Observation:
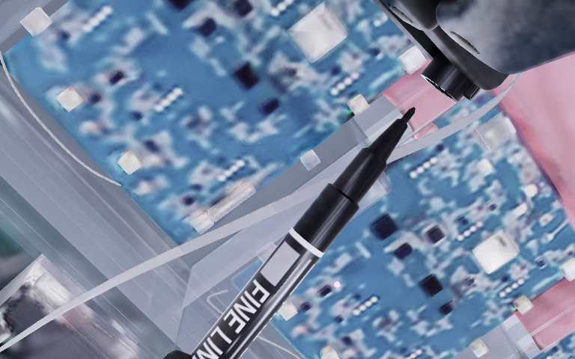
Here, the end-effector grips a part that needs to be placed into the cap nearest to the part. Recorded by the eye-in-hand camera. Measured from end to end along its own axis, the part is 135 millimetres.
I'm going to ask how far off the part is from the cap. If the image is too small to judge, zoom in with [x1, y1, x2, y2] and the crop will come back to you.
[320, 30, 500, 210]
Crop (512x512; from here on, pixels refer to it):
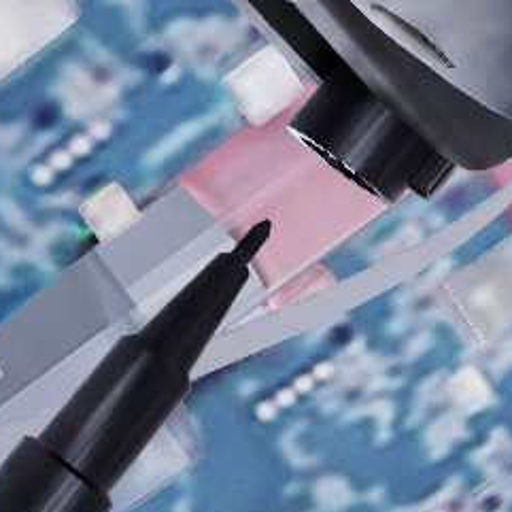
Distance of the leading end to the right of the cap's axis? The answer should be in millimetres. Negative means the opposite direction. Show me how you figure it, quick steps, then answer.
Leading end at (269, 221), cap at (340, 165)
Gap along the axis ≈ 7.0 mm
Pushed straight in, it lands at (324, 153)
Its miss has a component of 19.8 px left
Scale that way ≈ 12.27 px/mm
Offset = 19.8 / 12.27 = 1.6 mm
Answer: -1.6
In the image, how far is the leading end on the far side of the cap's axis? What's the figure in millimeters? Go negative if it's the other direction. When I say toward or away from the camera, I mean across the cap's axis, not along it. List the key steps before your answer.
Leading end at (269, 221), cap at (340, 165)
Gap along the axis ≈ 7.0 mm
Pushed straight in, it lands at (324, 153)
Its miss has a component of 0.3 px to the far side
Scale that way ≈ 1.11 px/mm
Offset = 0.3 / 1.11 = 0.3 mm
Answer: 0.3
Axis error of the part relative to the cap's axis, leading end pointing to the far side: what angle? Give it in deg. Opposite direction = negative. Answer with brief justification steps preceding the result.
If it were straight, the part would be seen about 88° from end-on
It's seen about 79° from end-on
Its rear end leans 88 - 79 = 9° to the near side, so its leading end points to the far side
Answer: 9
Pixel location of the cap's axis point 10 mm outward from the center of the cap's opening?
(260, 262)
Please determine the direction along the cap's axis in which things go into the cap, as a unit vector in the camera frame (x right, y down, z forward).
[0.61, -0.77, -0.19]
